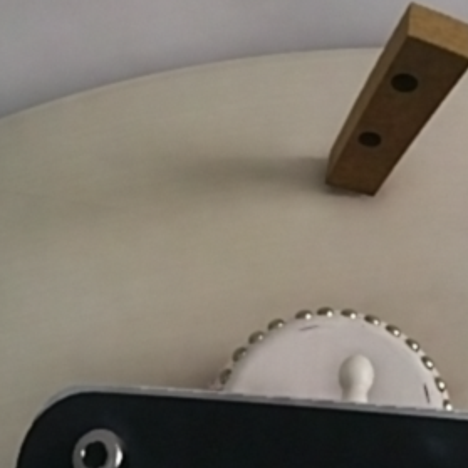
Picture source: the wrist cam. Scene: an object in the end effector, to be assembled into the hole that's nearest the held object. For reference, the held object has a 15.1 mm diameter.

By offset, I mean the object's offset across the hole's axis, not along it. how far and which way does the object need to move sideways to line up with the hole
10.0 mm right

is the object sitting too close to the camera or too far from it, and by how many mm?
too close to the camera, 6.1 mm

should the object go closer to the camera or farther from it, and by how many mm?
farther from the camera, 6.1 mm

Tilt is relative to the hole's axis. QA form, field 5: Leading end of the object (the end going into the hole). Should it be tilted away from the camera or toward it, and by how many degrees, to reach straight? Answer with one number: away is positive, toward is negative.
-12°

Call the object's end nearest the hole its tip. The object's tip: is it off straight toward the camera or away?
Away, by 12°.

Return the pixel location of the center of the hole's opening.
(404, 83)

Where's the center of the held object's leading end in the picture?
(357, 356)

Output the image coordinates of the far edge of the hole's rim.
(403, 92)

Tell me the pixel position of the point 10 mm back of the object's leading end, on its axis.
(355, 376)

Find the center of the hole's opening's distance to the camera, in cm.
33.5 cm

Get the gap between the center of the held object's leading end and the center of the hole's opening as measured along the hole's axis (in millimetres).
178.5

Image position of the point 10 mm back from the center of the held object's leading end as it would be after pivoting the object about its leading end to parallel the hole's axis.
(354, 378)

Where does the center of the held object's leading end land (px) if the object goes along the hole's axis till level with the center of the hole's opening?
(388, 74)
